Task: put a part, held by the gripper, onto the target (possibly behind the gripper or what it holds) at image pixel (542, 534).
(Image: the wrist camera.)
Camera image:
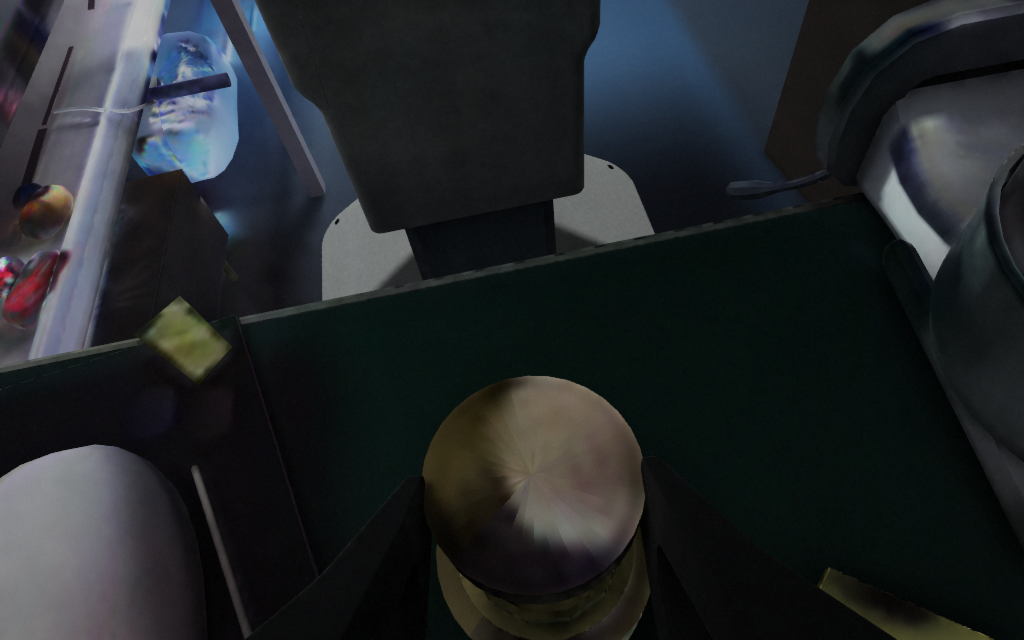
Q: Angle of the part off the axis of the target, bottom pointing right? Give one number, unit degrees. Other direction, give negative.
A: 0
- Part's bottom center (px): (534, 490)
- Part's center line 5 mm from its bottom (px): (533, 481)
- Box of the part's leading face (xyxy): [430, 395, 641, 604]
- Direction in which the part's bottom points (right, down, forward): [0.10, 0.55, 0.83]
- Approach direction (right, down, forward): [0.10, 0.55, 0.83]
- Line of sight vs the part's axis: 19°
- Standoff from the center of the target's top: 22.8 mm
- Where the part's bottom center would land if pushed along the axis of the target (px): (542, 524)
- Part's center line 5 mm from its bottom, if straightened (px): (533, 481)
